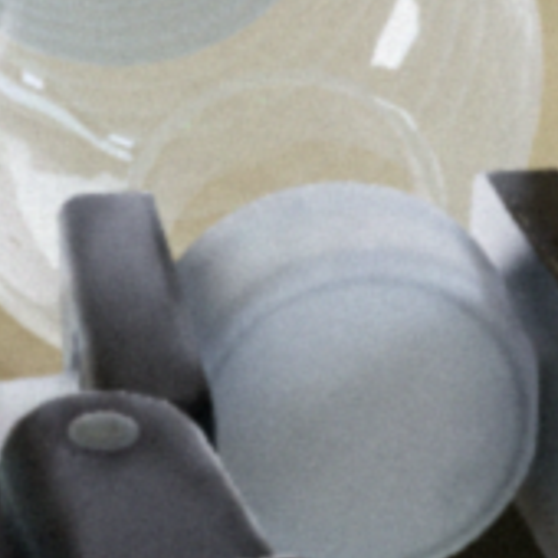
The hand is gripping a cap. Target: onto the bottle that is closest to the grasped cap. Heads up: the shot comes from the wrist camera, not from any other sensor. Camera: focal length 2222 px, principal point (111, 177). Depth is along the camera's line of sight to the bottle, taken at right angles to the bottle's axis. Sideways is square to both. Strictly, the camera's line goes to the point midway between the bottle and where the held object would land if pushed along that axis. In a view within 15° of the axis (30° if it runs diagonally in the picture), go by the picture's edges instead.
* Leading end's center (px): (326, 355)
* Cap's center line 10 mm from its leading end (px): (352, 417)
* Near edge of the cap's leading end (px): (258, 196)
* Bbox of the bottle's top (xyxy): [118, 74, 448, 381]
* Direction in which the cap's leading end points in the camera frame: [-0.10, -0.37, 0.92]
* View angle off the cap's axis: 29°
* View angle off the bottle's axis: 26°
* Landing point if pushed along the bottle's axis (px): (285, 257)

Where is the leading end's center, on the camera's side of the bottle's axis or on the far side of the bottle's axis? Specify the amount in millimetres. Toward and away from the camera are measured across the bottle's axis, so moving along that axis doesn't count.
2 mm to the far side
